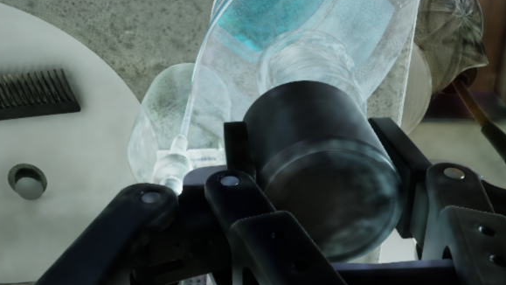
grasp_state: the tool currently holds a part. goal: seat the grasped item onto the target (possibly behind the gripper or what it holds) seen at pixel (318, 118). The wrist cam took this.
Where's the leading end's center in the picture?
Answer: (302, 137)
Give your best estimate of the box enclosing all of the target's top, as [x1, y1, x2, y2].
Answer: [270, 73, 366, 159]
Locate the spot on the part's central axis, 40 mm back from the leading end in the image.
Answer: (327, 203)
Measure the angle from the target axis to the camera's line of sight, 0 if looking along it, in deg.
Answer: 27°
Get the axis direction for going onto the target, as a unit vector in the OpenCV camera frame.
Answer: [0.05, -0.41, 0.91]
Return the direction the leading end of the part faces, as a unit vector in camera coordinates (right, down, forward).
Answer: [-0.01, -0.38, 0.92]
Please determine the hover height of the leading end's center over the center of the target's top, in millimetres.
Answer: 14.6 mm
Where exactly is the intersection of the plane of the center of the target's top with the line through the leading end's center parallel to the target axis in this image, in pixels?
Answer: (297, 118)
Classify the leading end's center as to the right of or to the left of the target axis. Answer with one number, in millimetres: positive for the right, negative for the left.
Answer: -7.2
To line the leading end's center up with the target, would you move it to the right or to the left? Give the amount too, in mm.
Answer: Right, 7.2 mm
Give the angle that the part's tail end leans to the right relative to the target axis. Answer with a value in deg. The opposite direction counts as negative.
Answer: 4
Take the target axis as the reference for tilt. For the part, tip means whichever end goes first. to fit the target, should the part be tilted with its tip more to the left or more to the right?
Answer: right
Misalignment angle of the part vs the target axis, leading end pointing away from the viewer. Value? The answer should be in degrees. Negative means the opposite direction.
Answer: 1
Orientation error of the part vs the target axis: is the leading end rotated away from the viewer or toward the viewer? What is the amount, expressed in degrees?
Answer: Away, 1°
